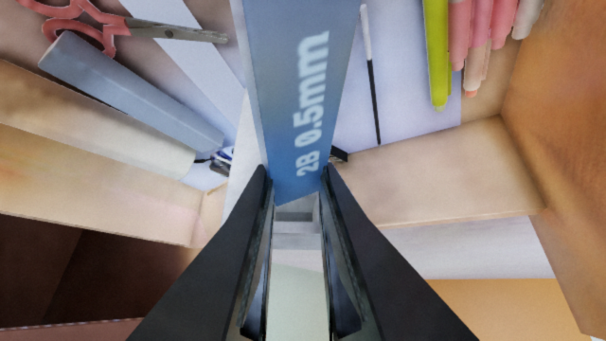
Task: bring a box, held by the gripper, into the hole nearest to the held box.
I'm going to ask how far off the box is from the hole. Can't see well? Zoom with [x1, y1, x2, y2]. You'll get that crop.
[190, 0, 520, 330]
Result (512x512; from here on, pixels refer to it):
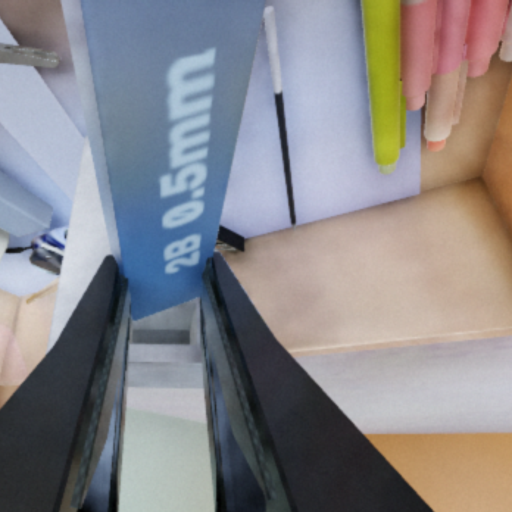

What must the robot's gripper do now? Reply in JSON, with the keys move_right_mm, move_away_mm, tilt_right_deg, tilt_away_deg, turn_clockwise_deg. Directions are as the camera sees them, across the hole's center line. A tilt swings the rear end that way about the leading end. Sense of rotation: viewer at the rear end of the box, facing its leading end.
{"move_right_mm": -0.3, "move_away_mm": -5.2, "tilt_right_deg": 0, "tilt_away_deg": -6, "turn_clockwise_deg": 24}

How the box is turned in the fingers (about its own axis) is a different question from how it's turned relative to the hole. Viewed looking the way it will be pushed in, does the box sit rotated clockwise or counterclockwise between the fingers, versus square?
counterclockwise
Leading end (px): (161, 289)
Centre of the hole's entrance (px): (160, 322)
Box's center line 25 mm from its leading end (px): (161, 237)
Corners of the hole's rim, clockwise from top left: (125, 300), (196, 302), (196, 345), (122, 343)
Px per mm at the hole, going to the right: 3.1
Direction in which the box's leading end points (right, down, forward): [-0.03, 0.55, 0.83]
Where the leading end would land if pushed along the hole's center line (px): (161, 307)
